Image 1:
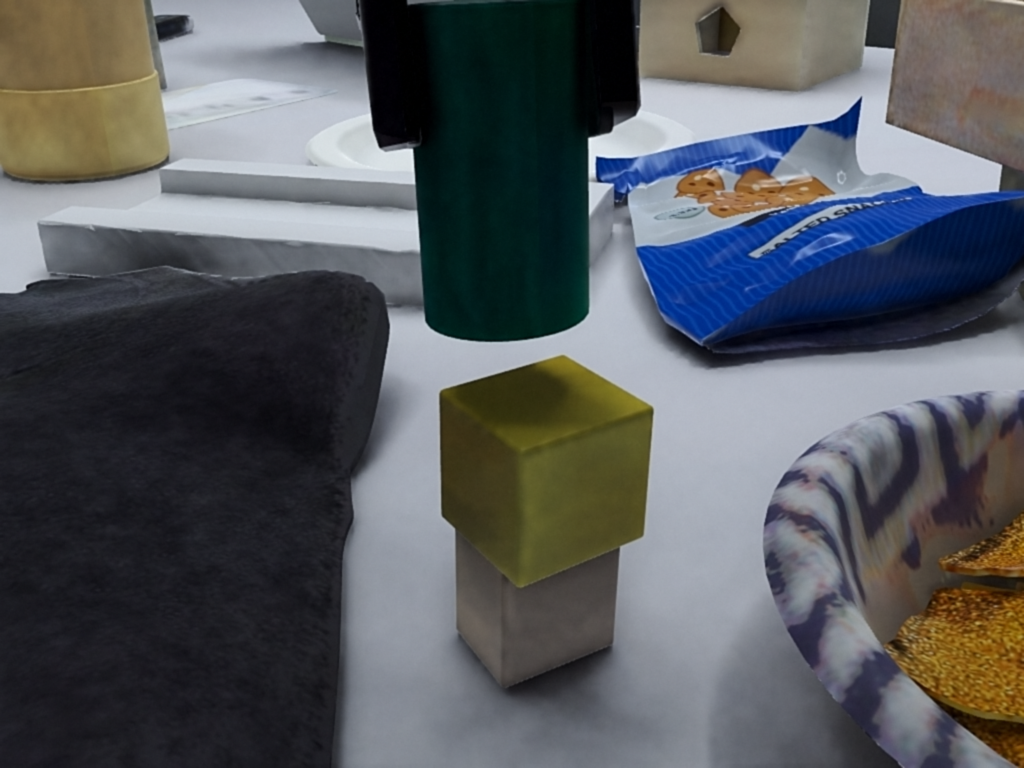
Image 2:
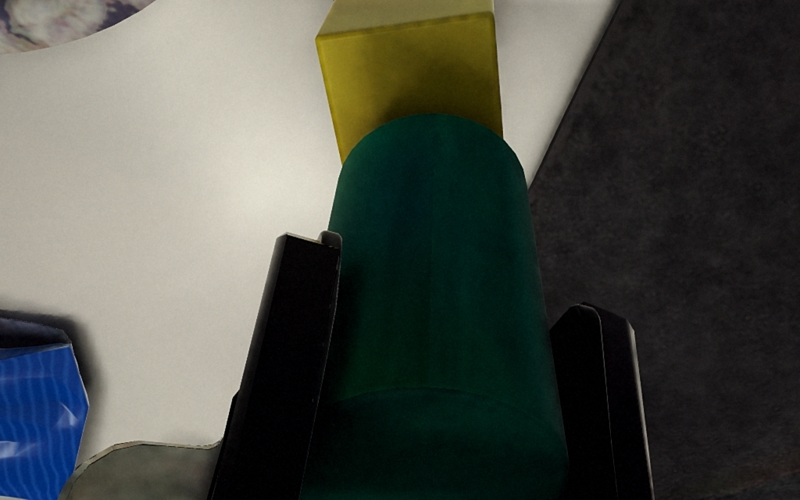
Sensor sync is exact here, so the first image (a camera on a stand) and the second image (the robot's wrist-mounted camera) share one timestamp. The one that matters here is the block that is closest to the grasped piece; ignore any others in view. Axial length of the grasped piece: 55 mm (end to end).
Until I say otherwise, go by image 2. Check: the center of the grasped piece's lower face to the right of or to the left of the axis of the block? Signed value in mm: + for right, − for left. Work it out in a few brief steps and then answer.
Leading end at (431, 192), block at (413, 107)
Gap along the axis ≈ 13.6 mm
Pushed straight on, it lands at (432, 154)
Its miss has a component of 20.7 px right
Scale that way ≈ 5.69 px/mm
Offset = 20.7 / 5.69 = 3.6 mm
So: 3.6
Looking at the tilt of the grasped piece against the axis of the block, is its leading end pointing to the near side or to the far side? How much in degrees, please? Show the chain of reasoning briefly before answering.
Leading end at (431, 192)
50 mm back along its center line: (427, 448)
If it were straight, that would be at (425, 425)
The difference has a component of 24.1 px to the far side
At about 6.12 px/mm, that's 24.1 / 6.12 = 3.9 mm
Its rear end leans asin(3.9 / 50) = 4° that way, so its leading end points to the near side
So: near side, 4°
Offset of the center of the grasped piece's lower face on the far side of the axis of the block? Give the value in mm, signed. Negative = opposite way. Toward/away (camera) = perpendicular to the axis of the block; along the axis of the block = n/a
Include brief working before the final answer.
Image 2: leading end at (431, 192), block at (413, 107)
Image 1: leading end at (507, 316), block at (544, 397)
Let g be the gap along the axis, d the offset away from image 2's camera, and s the offset to the right in image 2
s ≈ 3.6 mm
In image 2 it looks 13.5 mm out along the axis: 0.41 g + 0.91 d - 0.03 s = 13.5
In image 1 it looks 15.1 mm out along the axis: 0.9 g + 0.41 d - 0.18 s = 15.1
Solving: g = 13.4 mm, d = 8.9 mm
So: 8.9
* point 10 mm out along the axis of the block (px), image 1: (544, 347)
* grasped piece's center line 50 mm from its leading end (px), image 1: (491, 33)
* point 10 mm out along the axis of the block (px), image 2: (411, 133)
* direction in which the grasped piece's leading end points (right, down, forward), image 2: [0.04, -0.63, 0.77]
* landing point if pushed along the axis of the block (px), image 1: (508, 382)
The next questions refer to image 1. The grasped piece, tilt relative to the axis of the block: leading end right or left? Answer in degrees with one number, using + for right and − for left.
2
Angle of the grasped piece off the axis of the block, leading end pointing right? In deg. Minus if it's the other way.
2
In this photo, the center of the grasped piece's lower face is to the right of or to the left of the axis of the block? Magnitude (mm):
left, 6.8 mm
